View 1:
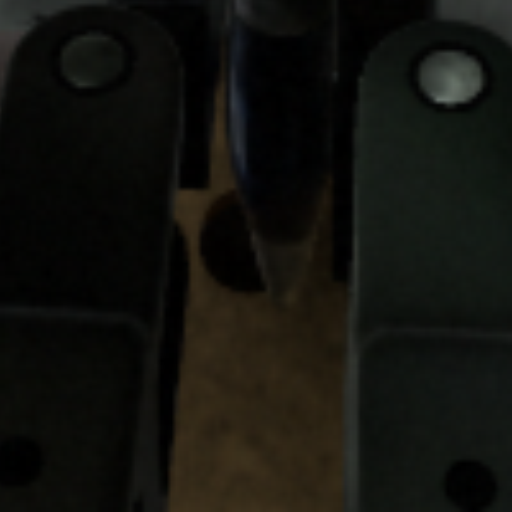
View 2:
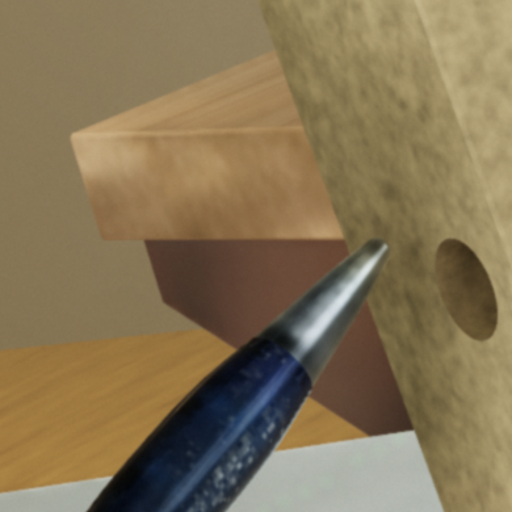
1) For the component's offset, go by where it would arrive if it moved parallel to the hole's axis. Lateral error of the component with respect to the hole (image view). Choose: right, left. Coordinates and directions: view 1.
Right
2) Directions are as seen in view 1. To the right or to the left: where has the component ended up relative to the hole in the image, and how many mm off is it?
To the right, 3.6 mm
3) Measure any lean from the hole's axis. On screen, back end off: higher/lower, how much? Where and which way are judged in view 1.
Higher, 25°
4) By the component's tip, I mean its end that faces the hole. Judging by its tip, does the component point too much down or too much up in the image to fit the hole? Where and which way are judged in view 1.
down
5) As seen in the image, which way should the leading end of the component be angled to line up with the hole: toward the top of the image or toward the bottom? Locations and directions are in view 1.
top
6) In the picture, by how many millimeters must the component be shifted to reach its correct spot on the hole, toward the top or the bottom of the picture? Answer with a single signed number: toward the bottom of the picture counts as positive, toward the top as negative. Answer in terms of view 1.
-7.5 mm
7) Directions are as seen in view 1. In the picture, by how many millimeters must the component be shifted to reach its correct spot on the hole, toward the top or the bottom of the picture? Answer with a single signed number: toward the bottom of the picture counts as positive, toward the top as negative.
-7.5 mm
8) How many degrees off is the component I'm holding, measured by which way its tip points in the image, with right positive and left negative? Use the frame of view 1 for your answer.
3°
